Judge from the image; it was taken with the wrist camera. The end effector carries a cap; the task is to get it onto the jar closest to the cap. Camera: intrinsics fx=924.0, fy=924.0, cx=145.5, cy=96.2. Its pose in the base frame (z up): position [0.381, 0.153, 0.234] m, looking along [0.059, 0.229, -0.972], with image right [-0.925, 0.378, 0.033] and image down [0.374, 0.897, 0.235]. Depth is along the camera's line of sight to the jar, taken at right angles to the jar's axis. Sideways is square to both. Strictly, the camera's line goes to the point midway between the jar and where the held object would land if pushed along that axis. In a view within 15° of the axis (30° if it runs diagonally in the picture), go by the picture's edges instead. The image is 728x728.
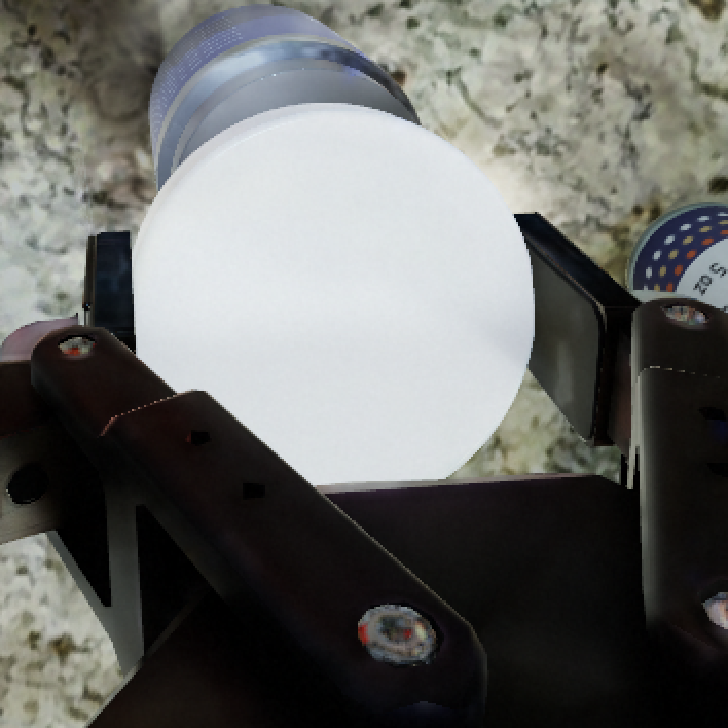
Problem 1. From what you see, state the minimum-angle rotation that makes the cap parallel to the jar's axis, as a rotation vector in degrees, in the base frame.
[-11, 3, 0]

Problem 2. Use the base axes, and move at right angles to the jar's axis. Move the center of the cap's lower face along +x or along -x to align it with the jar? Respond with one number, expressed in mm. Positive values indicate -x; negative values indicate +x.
7

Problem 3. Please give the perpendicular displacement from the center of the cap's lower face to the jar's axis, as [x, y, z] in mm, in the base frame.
[-6.6, 2.1, 0.0]

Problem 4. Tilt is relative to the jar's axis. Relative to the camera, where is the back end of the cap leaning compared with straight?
Toward the camera

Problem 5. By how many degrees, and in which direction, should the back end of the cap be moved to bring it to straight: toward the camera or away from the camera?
10°, away from the camera

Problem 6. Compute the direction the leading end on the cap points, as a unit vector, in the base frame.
[0.05, 0.18, -0.98]

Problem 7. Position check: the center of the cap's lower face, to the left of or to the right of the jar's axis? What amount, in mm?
left, 6 mm

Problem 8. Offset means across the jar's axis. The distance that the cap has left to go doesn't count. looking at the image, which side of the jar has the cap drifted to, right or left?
left

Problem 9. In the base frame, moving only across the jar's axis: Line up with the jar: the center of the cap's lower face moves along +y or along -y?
+y
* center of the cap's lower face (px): (319, 296)
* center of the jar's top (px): (304, 197)
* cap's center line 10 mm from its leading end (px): (332, 312)
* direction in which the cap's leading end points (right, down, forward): [-0.01, -0.05, 1.00]
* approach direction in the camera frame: [-0.03, -0.23, 0.97]
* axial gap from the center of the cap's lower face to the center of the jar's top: 47 mm
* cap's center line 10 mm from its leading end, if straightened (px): (333, 324)
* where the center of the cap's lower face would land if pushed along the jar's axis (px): (273, 200)
